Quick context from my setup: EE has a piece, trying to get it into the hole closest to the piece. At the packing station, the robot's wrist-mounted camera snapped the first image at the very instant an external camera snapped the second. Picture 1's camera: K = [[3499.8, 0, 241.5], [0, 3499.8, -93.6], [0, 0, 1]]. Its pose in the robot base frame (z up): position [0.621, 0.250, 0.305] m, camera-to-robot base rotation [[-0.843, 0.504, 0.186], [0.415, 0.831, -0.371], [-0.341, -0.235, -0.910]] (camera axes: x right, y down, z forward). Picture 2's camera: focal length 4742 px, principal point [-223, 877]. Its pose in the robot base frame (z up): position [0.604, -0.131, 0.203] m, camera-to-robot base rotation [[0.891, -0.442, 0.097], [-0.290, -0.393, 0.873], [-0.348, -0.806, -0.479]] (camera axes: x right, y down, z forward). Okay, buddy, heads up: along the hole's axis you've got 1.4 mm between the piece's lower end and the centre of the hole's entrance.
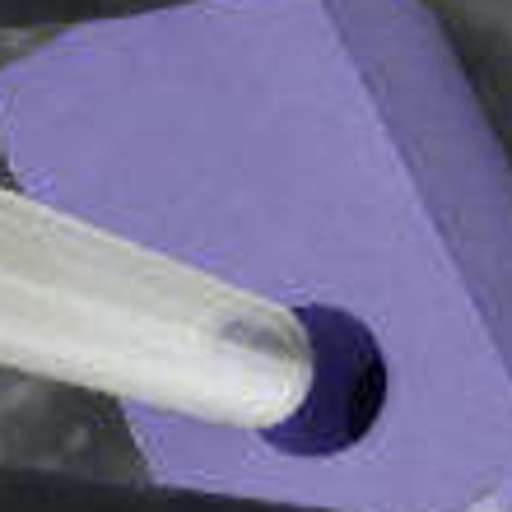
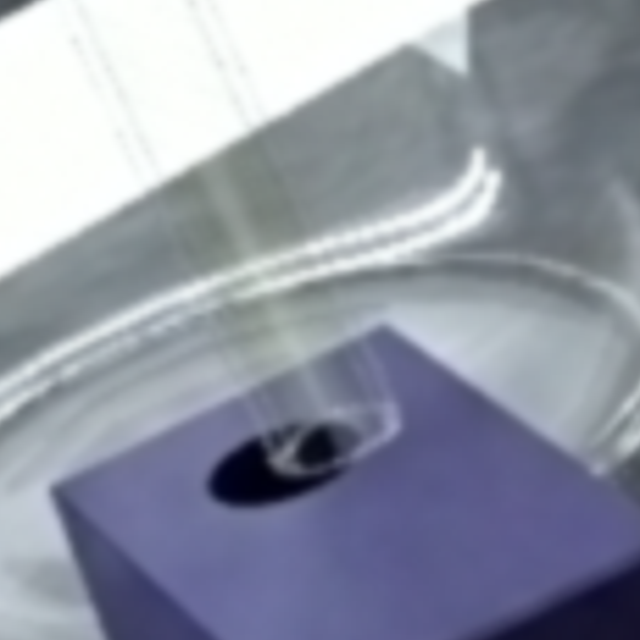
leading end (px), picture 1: [251, 363]
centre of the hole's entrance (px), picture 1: [313, 380]
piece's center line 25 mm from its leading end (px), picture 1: [167, 335]
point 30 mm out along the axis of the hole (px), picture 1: [176, 333]
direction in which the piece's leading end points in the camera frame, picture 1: [0.24, 0.21, 0.95]
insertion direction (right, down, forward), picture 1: [0.34, 0.24, 0.91]
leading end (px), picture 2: [338, 441]
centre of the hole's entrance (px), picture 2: [284, 463]
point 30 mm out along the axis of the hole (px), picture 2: [161, 114]
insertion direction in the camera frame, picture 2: [0.35, 0.81, 0.48]
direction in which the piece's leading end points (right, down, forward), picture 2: [0.44, 0.80, 0.41]
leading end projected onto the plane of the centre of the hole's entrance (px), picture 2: [343, 456]
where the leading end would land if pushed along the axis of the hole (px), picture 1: [257, 365]
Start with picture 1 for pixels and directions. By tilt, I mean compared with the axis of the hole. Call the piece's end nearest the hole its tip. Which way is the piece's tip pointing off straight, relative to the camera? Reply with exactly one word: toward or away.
away
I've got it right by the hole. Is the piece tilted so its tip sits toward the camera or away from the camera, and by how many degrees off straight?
Tip away from the camera, 6°
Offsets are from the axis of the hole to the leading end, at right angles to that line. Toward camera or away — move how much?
4.9 mm toward the camera.
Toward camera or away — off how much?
4.9 mm away from the camera.
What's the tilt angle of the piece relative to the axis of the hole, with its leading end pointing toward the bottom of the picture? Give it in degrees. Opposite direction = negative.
0
